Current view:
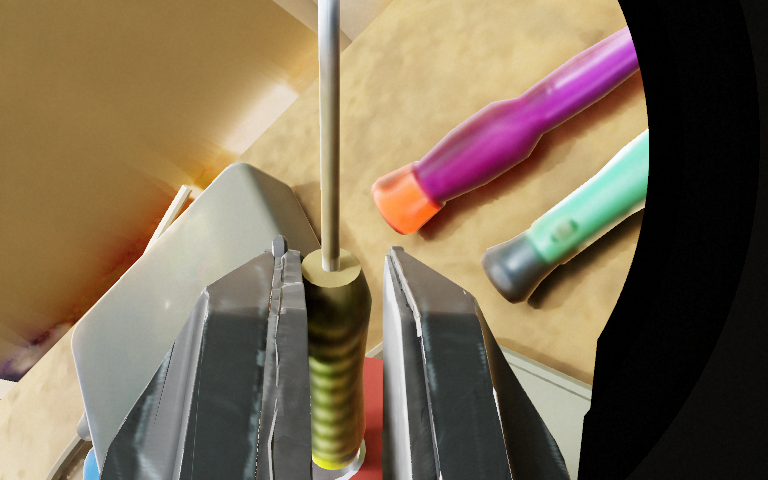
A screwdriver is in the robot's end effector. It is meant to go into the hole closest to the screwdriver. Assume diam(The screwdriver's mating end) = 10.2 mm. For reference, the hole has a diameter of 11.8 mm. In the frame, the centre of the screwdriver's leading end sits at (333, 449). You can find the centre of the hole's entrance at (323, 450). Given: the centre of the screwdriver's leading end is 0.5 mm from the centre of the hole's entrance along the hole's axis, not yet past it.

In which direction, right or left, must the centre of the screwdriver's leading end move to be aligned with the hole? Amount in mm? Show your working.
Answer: Leading end at (333, 449), hole at (323, 450)
Gap along the axis ≈ 0.5 mm
Pushed straight in, it lands at (333, 450)
Its miss has a component of 10.0 px right
Scale that way ≈ 6.09 px/mm
Offset = 10.0 / 6.09 = 1.6 mm
Answer: left, 1.6 mm

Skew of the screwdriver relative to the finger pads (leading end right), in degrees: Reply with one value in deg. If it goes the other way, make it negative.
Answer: 5

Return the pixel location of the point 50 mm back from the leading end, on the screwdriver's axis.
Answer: (330, 209)

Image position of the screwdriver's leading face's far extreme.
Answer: (332, 427)

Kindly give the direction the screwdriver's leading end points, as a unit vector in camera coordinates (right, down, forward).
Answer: [-0.03, 0.76, 0.65]

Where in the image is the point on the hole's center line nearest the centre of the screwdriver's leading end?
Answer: (323, 448)
